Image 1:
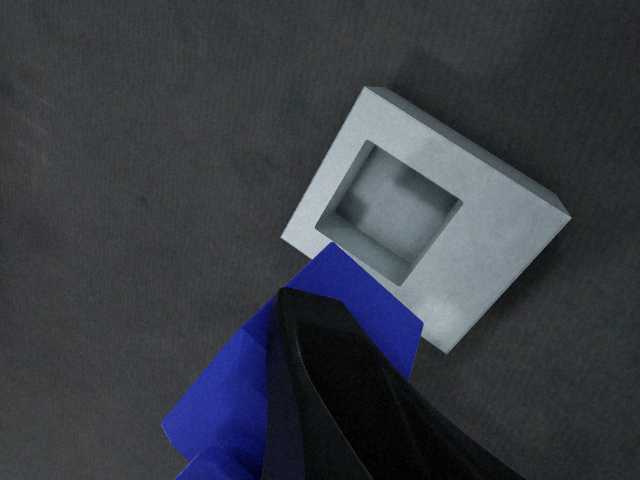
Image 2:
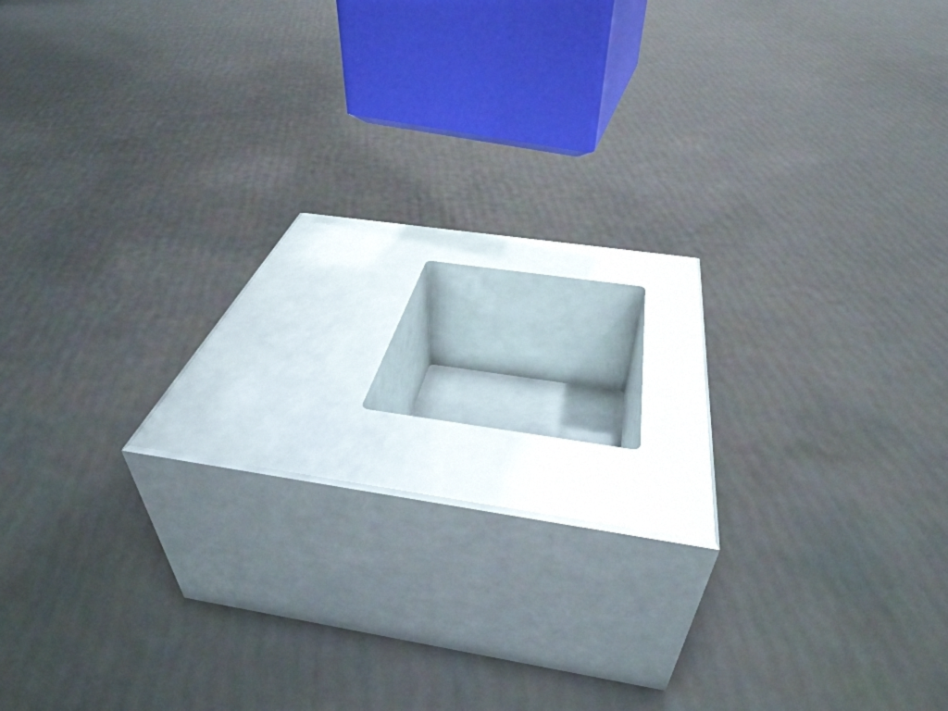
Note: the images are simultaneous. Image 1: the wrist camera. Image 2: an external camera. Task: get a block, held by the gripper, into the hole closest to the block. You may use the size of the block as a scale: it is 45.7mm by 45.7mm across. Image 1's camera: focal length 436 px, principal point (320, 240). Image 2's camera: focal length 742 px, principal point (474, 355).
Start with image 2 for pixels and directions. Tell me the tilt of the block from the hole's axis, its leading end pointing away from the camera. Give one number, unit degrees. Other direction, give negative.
0
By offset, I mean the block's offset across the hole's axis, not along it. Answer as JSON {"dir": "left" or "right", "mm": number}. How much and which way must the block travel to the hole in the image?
{"dir": "right", "mm": 6}
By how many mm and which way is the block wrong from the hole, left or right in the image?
6 mm left
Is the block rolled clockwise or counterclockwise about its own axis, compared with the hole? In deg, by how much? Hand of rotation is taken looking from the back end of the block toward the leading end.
clockwise, 8°
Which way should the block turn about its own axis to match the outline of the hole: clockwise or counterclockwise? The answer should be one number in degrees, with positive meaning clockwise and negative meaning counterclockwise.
-8
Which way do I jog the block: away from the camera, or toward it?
toward
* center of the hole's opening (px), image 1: (383, 216)
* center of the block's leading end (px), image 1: (342, 317)
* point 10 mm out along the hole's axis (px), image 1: (378, 222)
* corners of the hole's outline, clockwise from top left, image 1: (366, 138), (464, 202), (399, 287), (313, 227)
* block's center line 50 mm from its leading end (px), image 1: (292, 394)
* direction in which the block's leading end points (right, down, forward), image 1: [0.34, -0.30, 0.89]
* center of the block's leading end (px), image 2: (502, 96)
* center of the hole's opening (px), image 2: (517, 341)
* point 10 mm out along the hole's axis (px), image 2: (520, 299)
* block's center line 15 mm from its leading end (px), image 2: (505, 16)
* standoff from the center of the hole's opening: 35 mm
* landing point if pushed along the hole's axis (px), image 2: (495, 248)
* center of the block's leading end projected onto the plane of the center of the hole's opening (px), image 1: (364, 282)
